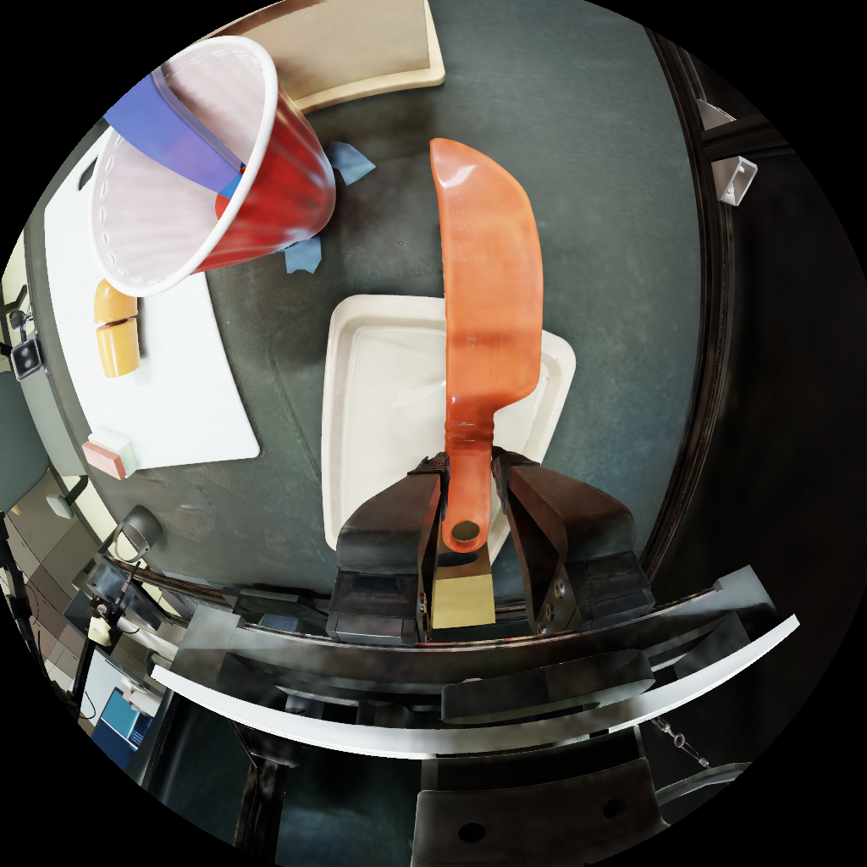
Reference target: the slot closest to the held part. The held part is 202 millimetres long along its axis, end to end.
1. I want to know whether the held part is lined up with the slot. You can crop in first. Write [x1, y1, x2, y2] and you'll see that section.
[300, 390, 540, 630]
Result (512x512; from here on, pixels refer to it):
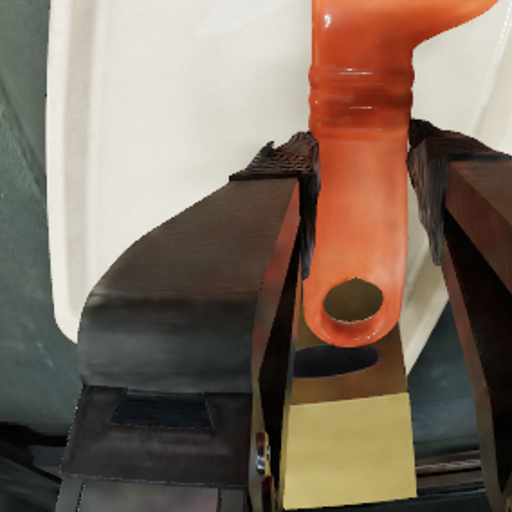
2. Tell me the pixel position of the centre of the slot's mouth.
x=325, y=360
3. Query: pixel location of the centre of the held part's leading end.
x=348, y=340
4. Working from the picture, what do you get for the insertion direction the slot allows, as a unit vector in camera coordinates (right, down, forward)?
[0.18, 0.87, 0.46]
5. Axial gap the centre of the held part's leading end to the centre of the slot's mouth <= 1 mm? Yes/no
yes
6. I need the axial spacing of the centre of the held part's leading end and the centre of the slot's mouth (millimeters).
0.8 mm
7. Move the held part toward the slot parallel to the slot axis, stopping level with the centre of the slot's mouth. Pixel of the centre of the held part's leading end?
x=349, y=342
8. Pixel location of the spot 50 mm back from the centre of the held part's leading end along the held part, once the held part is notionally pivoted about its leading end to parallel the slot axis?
x=322, y=194
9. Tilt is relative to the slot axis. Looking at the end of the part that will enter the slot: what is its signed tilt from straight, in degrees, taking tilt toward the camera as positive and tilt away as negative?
3°
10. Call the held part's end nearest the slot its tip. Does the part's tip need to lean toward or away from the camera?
It needs to lean away from the camera.
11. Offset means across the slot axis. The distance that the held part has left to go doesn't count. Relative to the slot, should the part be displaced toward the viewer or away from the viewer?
Toward the viewer
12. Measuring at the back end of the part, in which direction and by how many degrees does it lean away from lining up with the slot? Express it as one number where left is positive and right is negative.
-11°
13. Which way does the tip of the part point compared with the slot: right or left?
Left
